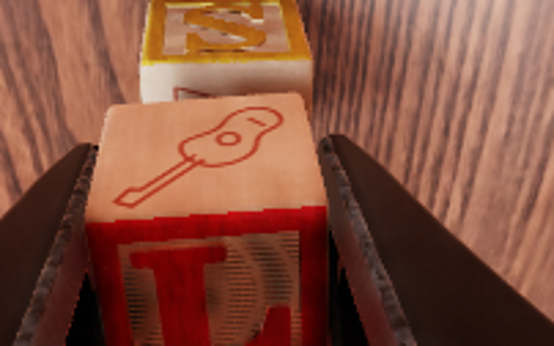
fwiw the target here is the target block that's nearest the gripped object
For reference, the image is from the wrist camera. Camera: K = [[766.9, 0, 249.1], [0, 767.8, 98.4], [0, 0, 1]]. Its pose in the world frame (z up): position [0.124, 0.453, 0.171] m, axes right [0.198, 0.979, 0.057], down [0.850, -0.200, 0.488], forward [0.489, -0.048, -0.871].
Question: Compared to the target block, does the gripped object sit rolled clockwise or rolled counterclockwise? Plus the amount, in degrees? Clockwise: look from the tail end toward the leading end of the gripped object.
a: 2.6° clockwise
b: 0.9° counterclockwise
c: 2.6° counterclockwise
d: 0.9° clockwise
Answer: c
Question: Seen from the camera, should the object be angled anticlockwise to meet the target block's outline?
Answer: No
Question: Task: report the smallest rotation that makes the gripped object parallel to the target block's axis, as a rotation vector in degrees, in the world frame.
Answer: [0, 1, 0]
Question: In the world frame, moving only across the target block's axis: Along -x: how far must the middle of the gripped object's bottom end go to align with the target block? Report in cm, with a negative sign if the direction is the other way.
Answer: -0.1
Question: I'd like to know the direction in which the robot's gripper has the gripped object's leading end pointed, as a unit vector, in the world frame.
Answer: [0.02, 0.00, -1.00]
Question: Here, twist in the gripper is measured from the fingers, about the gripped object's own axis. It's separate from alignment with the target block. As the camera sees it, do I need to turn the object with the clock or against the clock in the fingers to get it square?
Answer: with
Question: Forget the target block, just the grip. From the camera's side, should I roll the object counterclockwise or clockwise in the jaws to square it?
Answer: clockwise
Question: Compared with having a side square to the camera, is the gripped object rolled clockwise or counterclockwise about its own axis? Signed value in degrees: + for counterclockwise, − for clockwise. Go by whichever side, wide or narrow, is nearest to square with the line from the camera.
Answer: 2.9
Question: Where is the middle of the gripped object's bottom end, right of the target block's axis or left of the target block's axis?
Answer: left
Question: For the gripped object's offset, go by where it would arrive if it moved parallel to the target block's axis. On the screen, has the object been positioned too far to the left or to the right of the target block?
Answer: It has been positioned too far to the left.
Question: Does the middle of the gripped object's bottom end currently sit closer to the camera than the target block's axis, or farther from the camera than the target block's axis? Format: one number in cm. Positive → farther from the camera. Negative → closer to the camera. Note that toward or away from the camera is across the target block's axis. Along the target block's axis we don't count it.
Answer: -0.1
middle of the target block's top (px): (228, 136)
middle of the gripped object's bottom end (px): (211, 176)
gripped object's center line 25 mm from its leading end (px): (213, 282)
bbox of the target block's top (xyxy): [137, 58, 315, 207]
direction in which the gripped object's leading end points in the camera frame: [-0.06, -0.47, 0.88]
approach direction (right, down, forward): [-0.06, -0.49, 0.87]
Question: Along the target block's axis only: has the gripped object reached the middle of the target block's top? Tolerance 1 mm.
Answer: no
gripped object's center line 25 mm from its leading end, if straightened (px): (213, 284)
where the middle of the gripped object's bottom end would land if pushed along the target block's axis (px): (210, 133)
